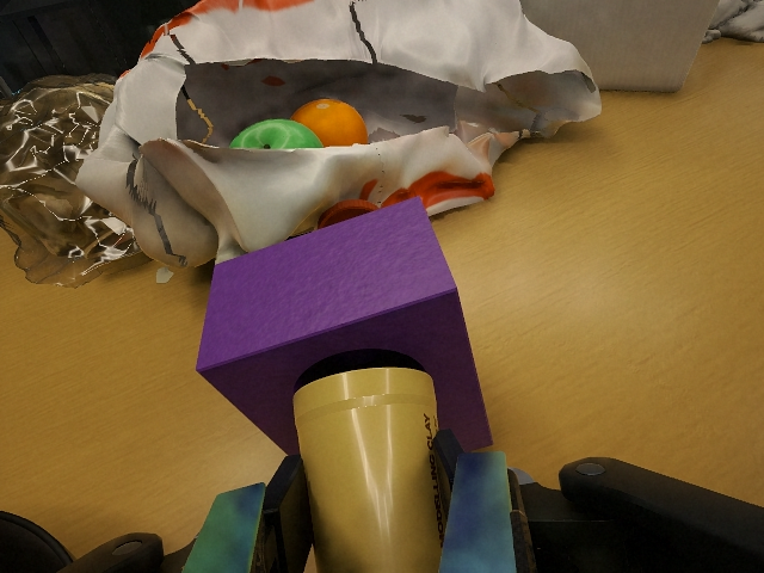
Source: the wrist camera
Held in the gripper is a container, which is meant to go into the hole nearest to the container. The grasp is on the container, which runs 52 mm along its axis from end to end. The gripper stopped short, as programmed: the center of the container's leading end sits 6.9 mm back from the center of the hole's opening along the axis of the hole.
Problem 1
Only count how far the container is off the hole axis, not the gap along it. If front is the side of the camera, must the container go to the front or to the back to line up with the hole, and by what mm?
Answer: To the back, 11 mm.

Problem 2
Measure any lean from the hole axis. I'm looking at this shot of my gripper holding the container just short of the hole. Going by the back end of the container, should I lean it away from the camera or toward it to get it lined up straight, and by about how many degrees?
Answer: Toward the camera, 17°

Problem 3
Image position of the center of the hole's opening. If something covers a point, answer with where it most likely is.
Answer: [362, 392]

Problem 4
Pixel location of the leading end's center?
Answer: [364, 391]

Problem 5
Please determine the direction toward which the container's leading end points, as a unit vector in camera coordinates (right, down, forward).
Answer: [-0.15, -0.86, 0.48]

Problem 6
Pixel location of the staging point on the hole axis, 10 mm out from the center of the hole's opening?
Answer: [366, 417]

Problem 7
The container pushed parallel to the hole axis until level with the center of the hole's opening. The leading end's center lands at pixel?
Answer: [361, 374]
